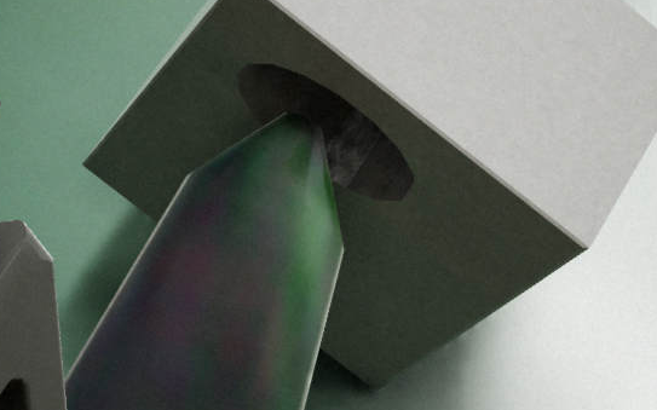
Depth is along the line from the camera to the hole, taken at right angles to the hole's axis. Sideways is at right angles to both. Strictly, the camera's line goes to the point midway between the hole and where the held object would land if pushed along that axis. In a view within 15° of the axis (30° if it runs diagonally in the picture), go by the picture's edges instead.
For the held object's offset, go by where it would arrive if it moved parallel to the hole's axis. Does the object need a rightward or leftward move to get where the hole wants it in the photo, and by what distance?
Rightward, 4.5 mm
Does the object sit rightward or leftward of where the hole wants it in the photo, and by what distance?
Leftward, 4.5 mm
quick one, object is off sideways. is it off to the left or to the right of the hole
to the left
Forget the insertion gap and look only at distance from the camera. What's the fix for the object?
Move it away from the camera.
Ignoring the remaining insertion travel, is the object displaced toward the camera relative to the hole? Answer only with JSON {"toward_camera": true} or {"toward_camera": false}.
{"toward_camera": true}
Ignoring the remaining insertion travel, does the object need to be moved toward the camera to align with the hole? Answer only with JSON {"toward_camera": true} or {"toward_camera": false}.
{"toward_camera": false}
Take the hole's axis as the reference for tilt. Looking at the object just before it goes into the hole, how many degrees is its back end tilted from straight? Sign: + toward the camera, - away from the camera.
-2.0°
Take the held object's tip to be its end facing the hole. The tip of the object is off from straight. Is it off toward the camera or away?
toward
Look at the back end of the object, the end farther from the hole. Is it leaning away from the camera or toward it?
Away
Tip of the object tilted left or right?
Left
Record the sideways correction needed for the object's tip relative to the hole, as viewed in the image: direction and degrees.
Right, 10.8°
